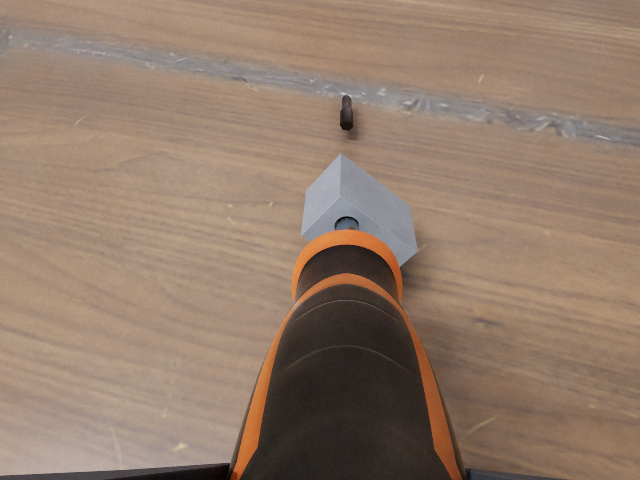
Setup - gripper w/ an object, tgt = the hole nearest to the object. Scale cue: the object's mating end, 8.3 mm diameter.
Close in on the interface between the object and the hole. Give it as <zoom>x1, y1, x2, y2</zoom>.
<zoom>290, 170, 390, 270</zoom>
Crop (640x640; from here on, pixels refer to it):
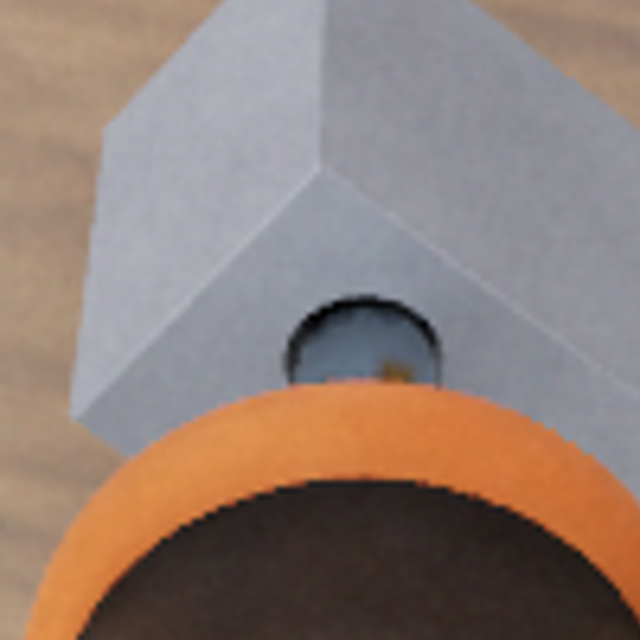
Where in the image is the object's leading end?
[366, 370]
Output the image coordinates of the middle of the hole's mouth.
[364, 363]
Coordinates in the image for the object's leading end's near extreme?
[366, 304]
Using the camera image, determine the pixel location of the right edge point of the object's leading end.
[435, 370]
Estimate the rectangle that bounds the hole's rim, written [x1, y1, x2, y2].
[284, 296, 443, 428]
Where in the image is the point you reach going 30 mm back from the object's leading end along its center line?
[365, 550]
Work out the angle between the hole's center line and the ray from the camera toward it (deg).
34°
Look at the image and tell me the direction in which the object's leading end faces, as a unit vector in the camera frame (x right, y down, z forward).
[0.05, -0.33, 0.94]
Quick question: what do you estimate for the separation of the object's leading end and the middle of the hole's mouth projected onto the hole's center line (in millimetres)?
1.1 mm
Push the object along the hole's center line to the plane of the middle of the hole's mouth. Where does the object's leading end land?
[366, 360]
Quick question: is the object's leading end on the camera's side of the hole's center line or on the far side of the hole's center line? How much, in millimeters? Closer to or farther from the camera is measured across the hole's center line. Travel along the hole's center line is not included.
camera's side, 0.2 mm
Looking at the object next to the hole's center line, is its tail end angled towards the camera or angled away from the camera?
towards
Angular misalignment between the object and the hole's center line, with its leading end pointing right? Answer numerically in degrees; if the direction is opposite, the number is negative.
0
